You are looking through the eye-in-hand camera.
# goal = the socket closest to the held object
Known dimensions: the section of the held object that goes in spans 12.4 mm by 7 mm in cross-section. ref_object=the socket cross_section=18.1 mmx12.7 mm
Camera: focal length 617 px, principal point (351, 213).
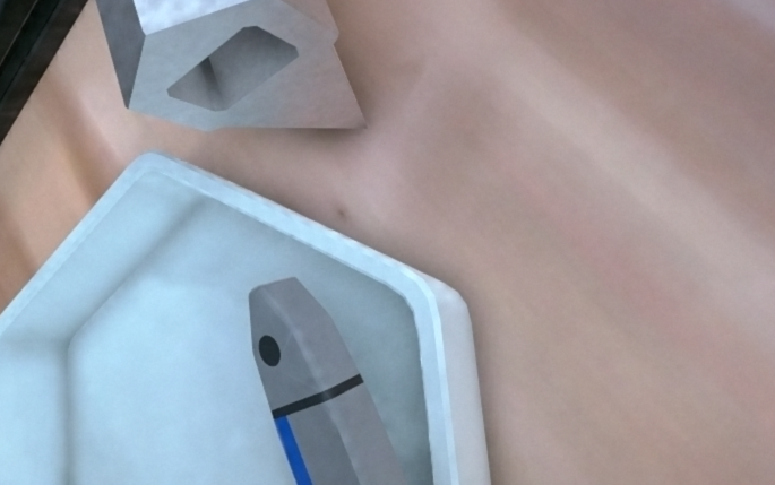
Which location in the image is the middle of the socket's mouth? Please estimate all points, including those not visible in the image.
(234, 72)

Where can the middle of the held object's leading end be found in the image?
(271, 282)

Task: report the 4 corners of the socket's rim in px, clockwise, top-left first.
(161, 93), (249, 21), (305, 51), (221, 113)

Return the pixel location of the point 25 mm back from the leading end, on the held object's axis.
(346, 472)

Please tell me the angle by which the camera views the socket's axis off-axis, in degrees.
57 deg

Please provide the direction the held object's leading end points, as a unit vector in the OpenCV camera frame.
[-0.39, -0.90, 0.19]

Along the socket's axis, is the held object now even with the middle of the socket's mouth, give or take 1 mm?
no

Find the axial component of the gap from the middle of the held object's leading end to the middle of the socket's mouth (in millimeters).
32.6 mm

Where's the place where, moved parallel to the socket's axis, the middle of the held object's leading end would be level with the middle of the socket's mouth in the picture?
(203, 75)

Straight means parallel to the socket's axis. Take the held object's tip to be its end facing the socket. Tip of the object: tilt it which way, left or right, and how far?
3° to the right

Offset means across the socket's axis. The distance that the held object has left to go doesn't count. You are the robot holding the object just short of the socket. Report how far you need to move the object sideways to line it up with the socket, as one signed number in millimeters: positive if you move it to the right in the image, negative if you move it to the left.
+4.4 mm

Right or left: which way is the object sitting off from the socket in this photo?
left

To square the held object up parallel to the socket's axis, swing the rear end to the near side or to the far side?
near side

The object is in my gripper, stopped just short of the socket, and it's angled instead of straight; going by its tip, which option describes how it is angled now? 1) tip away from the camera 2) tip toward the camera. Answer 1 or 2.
2

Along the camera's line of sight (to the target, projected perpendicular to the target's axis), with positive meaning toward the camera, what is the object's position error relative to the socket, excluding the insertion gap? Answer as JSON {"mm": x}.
{"mm": 1.6}

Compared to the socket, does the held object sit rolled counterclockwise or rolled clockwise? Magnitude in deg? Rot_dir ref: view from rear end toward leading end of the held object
counterclockwise, 14 deg

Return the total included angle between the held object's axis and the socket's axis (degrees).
7 deg
